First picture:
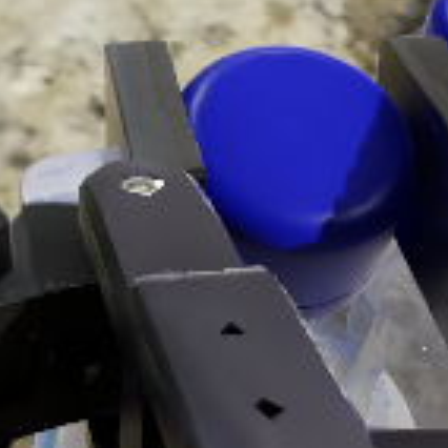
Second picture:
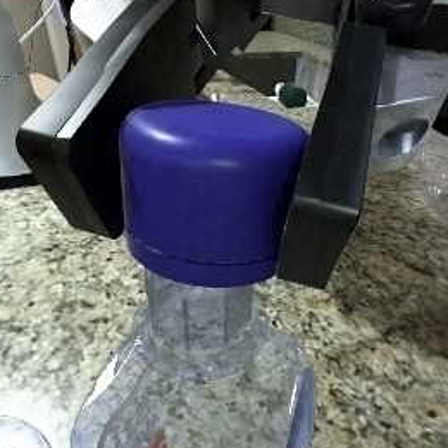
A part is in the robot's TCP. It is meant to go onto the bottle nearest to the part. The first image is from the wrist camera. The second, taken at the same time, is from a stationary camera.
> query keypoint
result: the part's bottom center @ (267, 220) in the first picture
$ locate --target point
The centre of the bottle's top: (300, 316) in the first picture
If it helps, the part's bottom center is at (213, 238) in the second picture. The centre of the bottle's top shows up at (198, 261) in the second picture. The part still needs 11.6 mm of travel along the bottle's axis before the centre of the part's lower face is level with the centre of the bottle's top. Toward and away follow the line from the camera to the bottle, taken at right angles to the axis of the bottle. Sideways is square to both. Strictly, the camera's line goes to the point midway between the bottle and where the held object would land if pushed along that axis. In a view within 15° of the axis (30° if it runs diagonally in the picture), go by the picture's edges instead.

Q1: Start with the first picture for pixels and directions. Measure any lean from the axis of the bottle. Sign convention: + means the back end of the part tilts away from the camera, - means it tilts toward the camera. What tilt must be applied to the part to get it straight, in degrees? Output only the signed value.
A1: +7
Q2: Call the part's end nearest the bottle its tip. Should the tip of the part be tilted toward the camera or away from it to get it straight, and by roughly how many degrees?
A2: Toward the camera, 7°
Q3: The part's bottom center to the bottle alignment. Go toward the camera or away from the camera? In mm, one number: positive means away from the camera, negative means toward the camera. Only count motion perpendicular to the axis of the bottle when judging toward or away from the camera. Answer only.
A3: -3.9
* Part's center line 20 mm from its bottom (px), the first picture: (294, 132)
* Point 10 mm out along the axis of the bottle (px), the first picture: (316, 272)
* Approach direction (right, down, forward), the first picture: [-0.04, 0.72, 0.69]
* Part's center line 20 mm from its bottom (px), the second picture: (222, 121)
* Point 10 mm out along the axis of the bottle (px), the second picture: (197, 221)
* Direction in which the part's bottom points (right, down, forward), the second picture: [-0.13, 0.84, 0.53]
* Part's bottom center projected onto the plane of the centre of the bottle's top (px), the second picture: (213, 286)
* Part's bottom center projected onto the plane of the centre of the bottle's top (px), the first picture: (251, 273)
